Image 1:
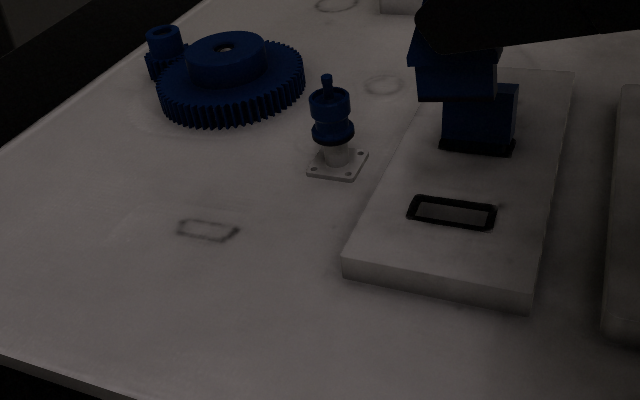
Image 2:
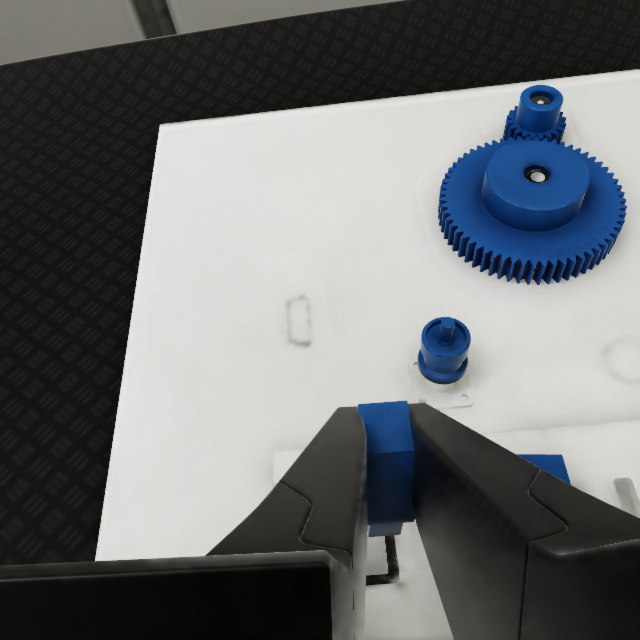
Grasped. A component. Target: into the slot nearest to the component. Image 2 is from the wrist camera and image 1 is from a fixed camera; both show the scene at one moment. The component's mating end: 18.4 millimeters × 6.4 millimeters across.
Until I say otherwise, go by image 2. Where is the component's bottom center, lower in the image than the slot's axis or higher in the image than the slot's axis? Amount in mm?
0.2 mm lower
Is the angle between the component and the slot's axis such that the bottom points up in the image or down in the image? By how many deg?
6° down
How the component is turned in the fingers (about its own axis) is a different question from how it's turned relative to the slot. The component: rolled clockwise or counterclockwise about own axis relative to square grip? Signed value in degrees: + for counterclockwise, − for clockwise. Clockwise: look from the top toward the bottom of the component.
2
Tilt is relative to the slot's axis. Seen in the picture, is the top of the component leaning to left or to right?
right
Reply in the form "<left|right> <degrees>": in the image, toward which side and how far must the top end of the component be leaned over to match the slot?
left 4
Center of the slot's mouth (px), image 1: [451, 212]
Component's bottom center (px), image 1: [457, 96]
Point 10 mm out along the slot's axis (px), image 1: [451, 184]
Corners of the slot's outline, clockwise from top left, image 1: [420, 199], [489, 209], [484, 227], [413, 215]
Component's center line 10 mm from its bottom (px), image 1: [455, 57]
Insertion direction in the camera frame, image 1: [0.12, 0.78, 0.61]
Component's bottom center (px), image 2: [378, 491]
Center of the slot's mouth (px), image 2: [369, 534]
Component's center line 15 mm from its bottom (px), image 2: [382, 457]
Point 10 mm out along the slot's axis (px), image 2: [368, 523]
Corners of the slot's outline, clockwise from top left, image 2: [351, 497], [380, 495], [389, 573], [358, 576]
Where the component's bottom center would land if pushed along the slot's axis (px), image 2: [380, 534]
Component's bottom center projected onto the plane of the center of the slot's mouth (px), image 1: [454, 207]
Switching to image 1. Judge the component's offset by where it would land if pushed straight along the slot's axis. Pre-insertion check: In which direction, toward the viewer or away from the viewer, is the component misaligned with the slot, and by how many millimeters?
Away from the viewer, 2.5 mm
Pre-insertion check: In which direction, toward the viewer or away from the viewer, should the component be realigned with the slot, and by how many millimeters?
Toward the viewer, 2.5 mm
